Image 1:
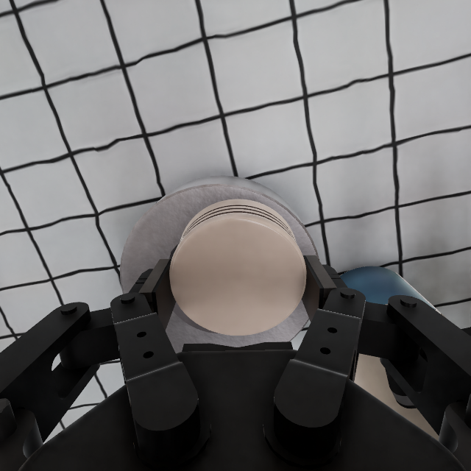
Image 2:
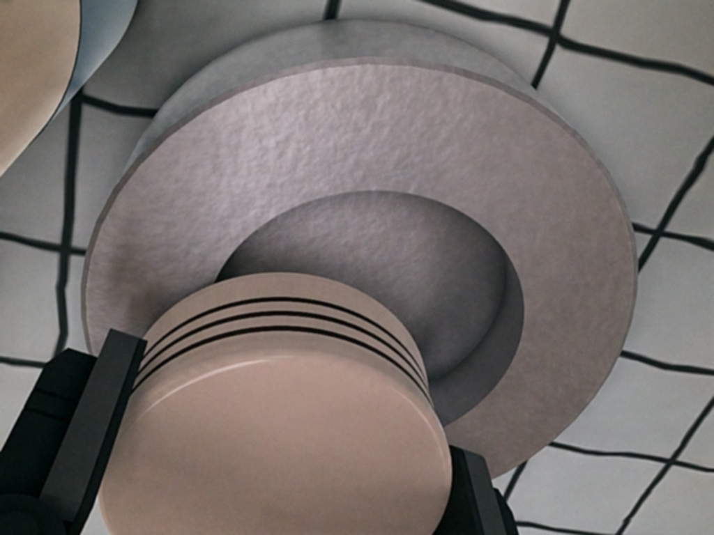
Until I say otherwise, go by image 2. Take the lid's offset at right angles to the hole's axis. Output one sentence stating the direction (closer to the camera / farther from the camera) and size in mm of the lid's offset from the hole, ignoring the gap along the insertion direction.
The lid is 12.5 mm farther from the camera.
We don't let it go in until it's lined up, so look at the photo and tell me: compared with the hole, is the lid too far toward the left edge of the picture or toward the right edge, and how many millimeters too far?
Toward the left edge, 19.0 mm
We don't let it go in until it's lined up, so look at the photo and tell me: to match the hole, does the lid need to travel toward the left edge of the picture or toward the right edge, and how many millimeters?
Toward the right edge, 19.0 mm
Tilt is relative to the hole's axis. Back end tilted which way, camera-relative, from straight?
Toward the camera.
